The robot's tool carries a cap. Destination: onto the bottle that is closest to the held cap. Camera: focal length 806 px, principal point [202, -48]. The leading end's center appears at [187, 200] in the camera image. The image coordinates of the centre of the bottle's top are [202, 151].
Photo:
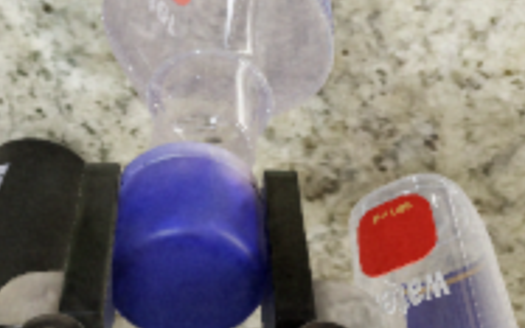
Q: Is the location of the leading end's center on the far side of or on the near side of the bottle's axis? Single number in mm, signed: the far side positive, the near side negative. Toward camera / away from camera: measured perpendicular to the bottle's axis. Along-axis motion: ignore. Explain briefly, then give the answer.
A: Leading end at [187, 200], bottle at [202, 151]
Gap along the axis ≈ 23.6 mm
Pushed straight on, it lands at [197, 128]
Its miss has a component of 22.1 px to the near side
Scale that way ≈ 3.38 px/mm
Offset = 22.1 / 3.38 = 6.5 mm
Answer: -6.5

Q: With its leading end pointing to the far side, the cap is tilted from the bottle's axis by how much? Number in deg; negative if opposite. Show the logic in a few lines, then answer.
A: If it were straight, the cap would be seen about 43° from end-on
It's seen about 42° from end-on
Its tail end leans 43 - 42 = 1° to the near side, so its leading end points to the far side
Answer: +1

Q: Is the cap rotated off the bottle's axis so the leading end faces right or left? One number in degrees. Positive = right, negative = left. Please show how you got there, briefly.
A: Leading end at [187, 200]
20 mm back along its center line: [186, 276]
If it were straight, that would be at [176, 277]
The difference has a component of 8.9 px right
At about 5.43 px/mm, that's 8.9 / 5.43 = 1.6 mm
Its tail end leans asin(1.6 / 20) = 5° that way, so its leading end points left
Answer: -5
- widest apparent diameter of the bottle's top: 107 px
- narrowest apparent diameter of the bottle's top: 83 px
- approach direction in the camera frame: [0.08, -0.43, 0.90]
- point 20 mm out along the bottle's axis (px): [195, 212]
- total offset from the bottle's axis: 6.8 mm
